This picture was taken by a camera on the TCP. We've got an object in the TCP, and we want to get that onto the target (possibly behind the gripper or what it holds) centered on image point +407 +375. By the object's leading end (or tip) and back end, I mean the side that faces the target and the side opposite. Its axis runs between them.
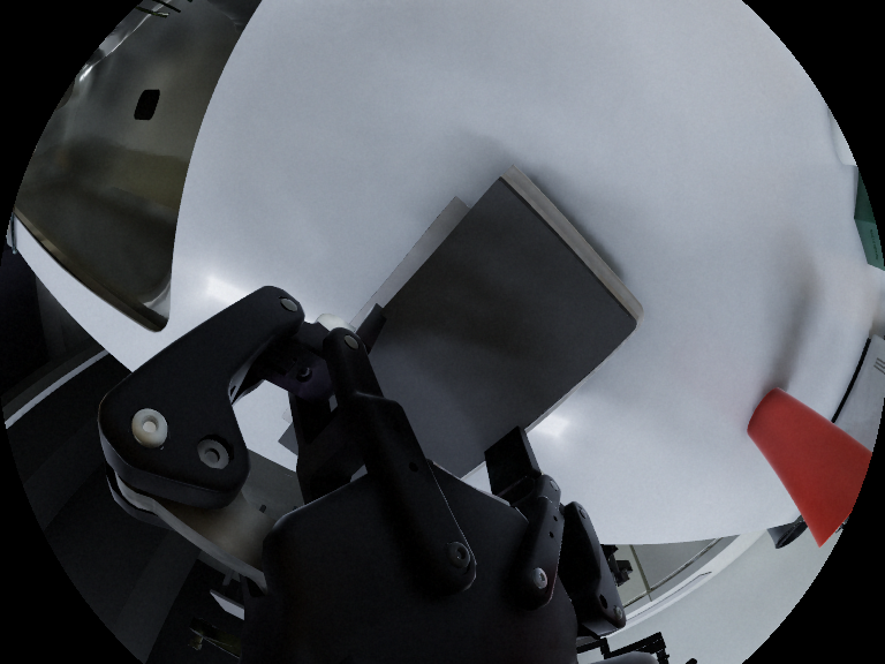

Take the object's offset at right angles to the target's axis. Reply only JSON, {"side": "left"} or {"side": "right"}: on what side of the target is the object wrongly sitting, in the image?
{"side": "right"}
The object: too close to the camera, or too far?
Too close
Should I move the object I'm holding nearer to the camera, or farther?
I should move it farther.
